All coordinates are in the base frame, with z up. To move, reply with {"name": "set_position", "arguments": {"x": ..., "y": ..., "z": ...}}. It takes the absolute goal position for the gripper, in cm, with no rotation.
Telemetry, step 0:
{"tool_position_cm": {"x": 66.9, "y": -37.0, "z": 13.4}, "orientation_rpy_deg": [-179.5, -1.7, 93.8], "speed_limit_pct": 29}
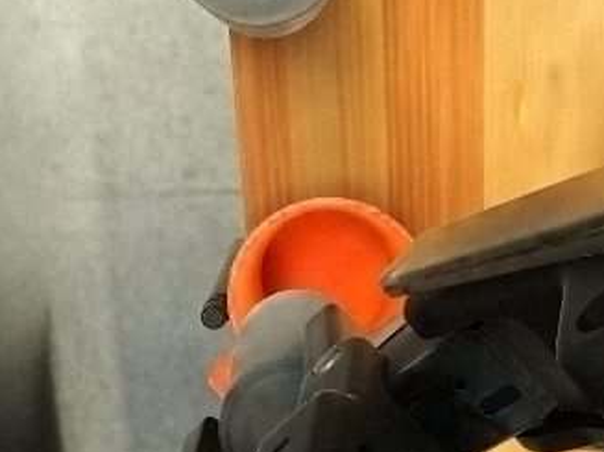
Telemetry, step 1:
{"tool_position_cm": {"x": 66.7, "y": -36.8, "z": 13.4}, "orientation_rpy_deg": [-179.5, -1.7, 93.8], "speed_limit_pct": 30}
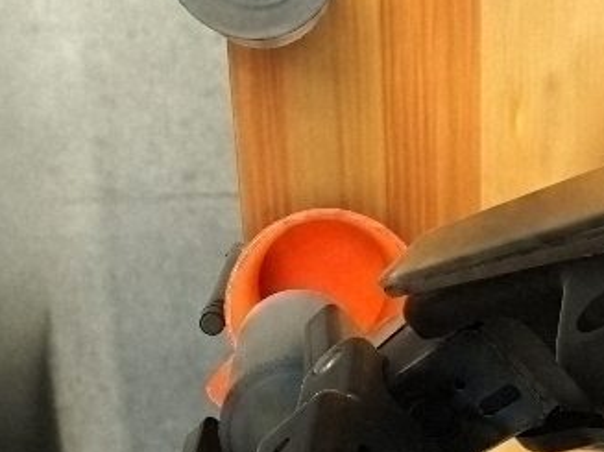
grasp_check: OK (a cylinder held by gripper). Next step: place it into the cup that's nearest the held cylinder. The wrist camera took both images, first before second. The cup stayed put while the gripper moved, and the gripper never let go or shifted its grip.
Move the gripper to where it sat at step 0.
{"name": "set_position", "arguments": {"x": 66.9, "y": -37.0, "z": 13.4}}
